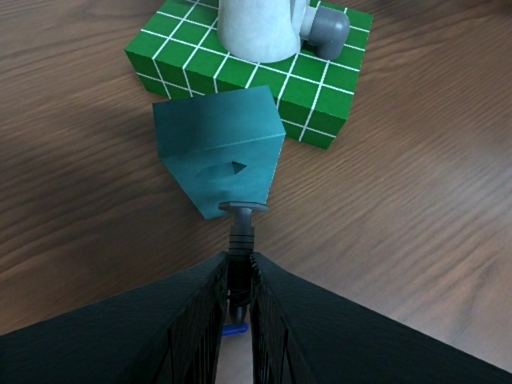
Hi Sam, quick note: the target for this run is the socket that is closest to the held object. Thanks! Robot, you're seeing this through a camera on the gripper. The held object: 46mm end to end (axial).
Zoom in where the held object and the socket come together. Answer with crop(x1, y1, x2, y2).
crop(130, 110, 390, 370)
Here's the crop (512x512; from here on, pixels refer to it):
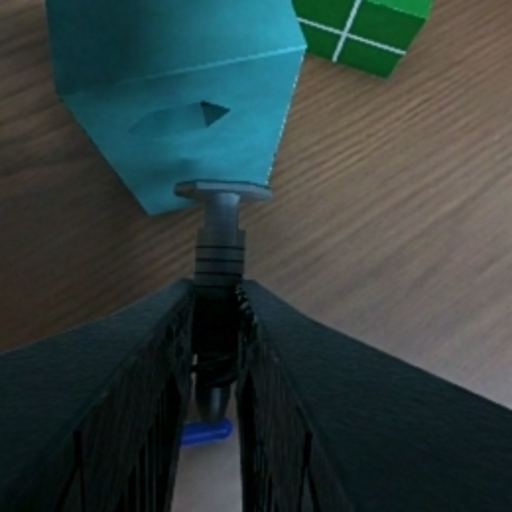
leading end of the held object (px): [223, 184]
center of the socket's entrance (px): [179, 120]
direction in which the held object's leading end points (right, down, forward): [0.03, -0.96, 0.27]
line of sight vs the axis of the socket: 62.9 degrees
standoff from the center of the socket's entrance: 18 mm
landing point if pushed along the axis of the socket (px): [206, 115]
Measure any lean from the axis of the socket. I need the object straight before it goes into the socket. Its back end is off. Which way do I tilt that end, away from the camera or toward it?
Toward the camera.
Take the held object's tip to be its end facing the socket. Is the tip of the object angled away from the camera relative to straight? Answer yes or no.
no
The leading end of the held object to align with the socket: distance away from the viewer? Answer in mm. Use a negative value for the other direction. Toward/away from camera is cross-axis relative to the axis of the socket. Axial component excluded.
0
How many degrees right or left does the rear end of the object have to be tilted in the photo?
16.4° right.
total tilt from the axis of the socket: 17.2 degrees
